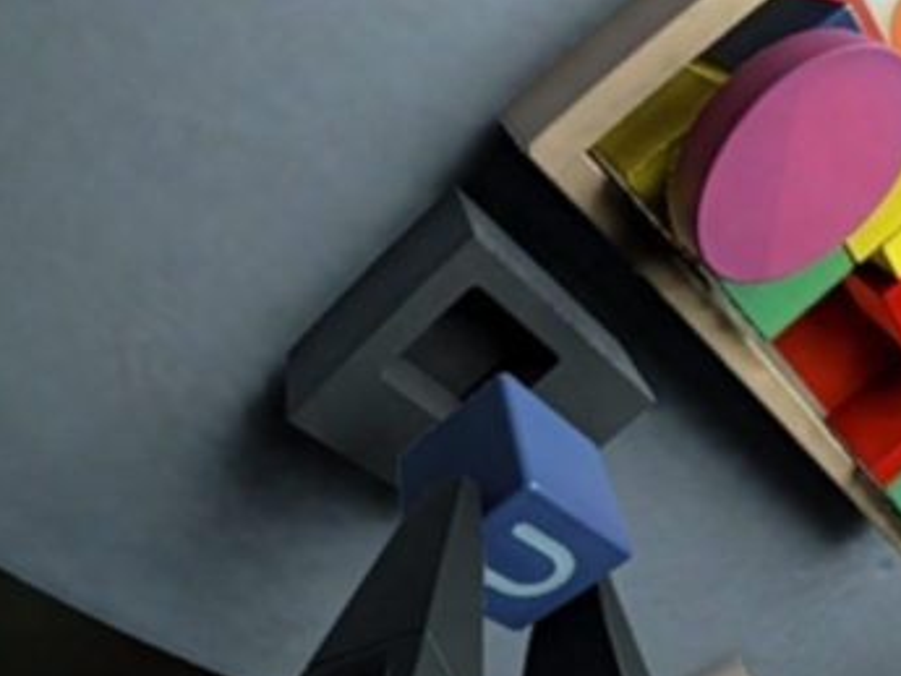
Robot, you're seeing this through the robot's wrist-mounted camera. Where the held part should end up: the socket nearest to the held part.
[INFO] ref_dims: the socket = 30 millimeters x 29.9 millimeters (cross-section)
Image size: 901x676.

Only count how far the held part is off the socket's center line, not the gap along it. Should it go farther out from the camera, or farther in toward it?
Farther in toward the camera, 2 mm.
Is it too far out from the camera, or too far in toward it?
Too far out from the camera, 2 mm.
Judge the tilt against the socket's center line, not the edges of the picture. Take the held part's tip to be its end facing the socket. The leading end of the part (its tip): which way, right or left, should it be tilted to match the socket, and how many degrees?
Left, 5°
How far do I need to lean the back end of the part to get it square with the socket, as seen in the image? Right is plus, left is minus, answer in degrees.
5°
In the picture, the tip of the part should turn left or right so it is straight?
left
